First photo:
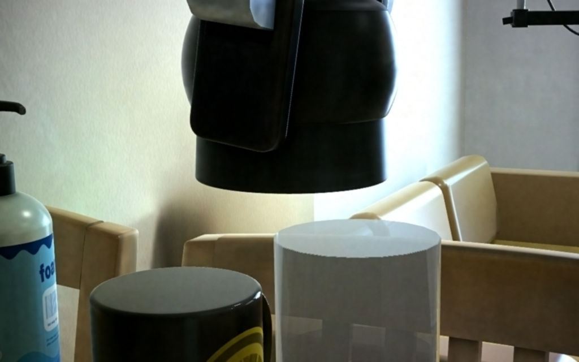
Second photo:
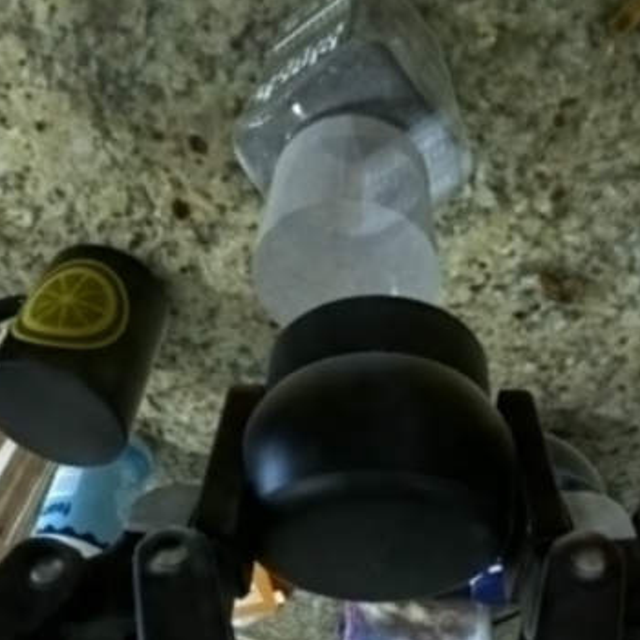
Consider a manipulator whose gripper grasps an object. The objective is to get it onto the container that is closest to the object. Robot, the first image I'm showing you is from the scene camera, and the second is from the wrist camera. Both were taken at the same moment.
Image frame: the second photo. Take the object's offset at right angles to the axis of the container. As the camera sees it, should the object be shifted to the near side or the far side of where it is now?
the near side

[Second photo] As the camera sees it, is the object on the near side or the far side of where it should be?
the far side

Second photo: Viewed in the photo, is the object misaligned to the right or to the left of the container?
Right
